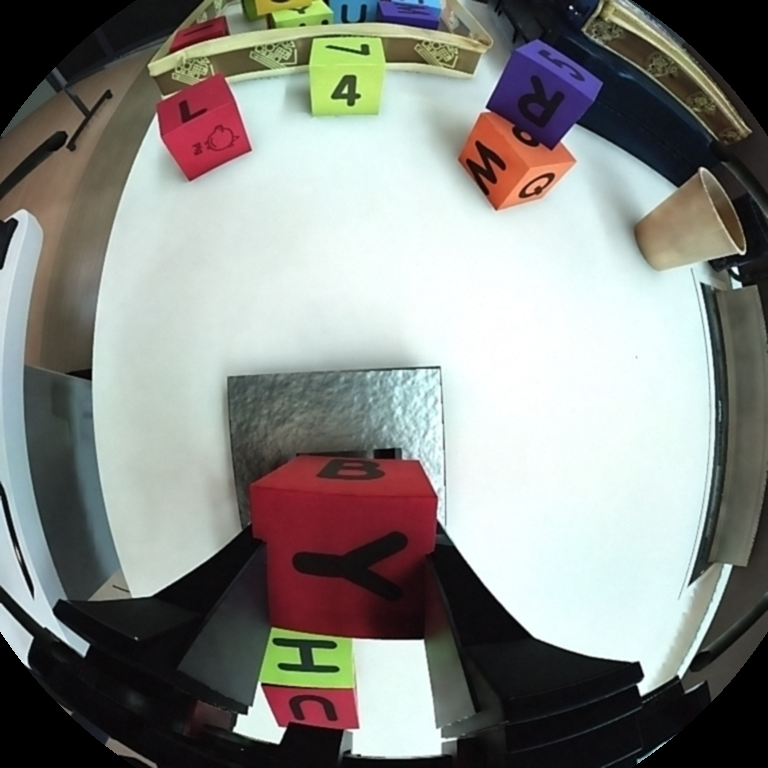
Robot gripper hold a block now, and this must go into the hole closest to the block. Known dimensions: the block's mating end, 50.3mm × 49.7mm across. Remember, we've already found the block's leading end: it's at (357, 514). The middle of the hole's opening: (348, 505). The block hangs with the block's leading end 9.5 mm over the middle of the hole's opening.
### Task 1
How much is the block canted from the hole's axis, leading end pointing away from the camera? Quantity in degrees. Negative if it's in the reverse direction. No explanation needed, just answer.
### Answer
0
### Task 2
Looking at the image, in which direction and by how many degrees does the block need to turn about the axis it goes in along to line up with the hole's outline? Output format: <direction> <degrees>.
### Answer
counterclockwise 5
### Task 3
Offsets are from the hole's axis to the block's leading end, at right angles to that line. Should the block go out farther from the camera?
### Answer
No
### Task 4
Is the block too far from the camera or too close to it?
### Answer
Too far from the camera, by 1.0 mm.
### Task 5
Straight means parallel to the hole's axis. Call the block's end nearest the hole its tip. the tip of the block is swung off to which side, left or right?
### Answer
right
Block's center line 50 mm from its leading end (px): (341, 574)
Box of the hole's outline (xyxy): [287, 447, 406, 555]
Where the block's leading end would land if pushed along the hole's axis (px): (357, 506)
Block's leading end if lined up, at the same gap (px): (348, 512)
